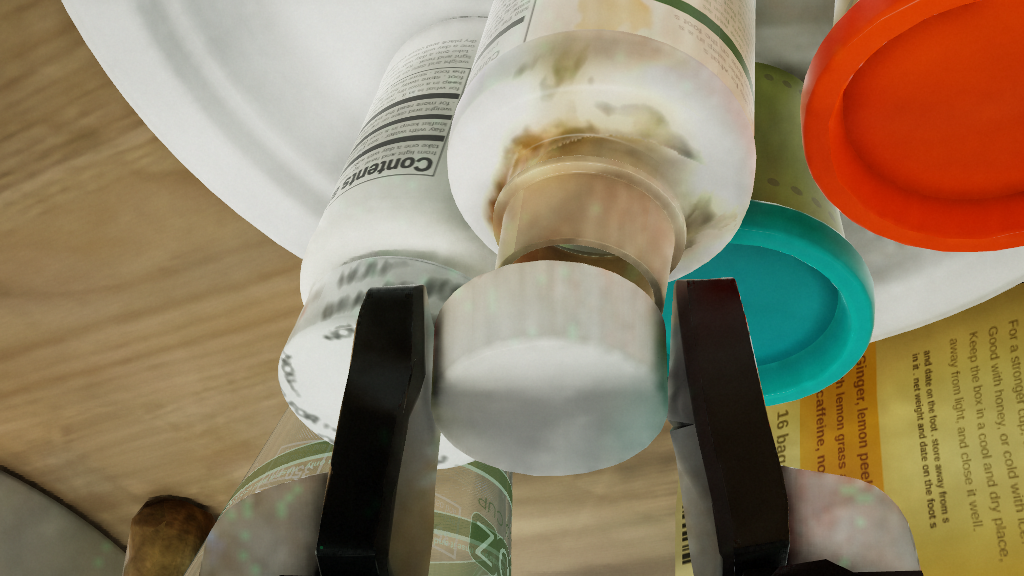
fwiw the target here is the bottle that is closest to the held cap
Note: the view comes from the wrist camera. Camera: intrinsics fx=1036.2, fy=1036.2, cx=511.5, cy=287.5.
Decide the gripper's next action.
Swing the held cap's back end 8 degrees left, pivoting on its leading end. Shift the held cap 2.4 mm right and 1.6 mm away from the camera. Then slide it straight on.
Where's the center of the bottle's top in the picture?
(577, 299)
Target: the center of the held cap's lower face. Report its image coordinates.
(549, 336)
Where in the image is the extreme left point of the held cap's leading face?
(434, 327)
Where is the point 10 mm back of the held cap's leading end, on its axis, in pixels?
(549, 406)
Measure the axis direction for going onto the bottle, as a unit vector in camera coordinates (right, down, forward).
[0.18, -0.74, 0.65]
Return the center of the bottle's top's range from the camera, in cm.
12.9 cm
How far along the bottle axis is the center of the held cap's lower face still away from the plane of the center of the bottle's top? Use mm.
7.8 mm
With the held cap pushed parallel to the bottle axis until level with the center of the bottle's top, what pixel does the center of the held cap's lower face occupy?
(559, 287)
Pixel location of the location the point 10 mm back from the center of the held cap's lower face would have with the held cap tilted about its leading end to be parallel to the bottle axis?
(536, 405)
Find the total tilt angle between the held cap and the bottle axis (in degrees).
8 degrees
